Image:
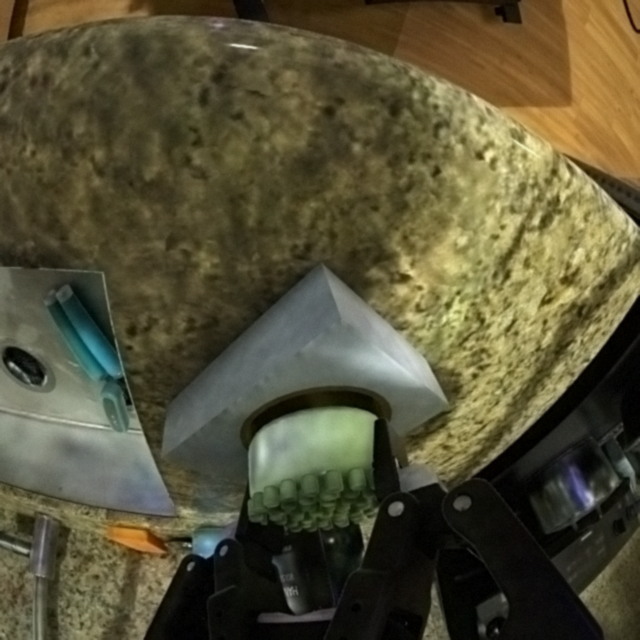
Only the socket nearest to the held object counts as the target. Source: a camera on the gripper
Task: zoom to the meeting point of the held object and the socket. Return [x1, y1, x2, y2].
[180, 340, 410, 570]
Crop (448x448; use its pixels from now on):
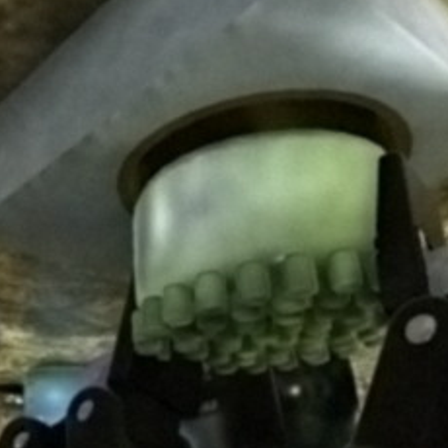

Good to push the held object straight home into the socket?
Not yet. Move the held object 2.5 mm nearer to the camera. Then slide it straight in.
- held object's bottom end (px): (269, 196)
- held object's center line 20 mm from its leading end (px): (282, 276)
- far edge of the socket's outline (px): (278, 234)
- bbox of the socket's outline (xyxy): [130, 98, 399, 239]
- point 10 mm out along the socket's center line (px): (276, 220)
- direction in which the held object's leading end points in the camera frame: [-0.15, -0.64, 0.76]
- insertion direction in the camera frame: [-0.18, -0.64, 0.75]
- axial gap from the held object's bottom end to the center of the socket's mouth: 2.5 mm
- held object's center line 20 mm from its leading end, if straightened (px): (285, 275)
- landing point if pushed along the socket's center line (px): (267, 187)
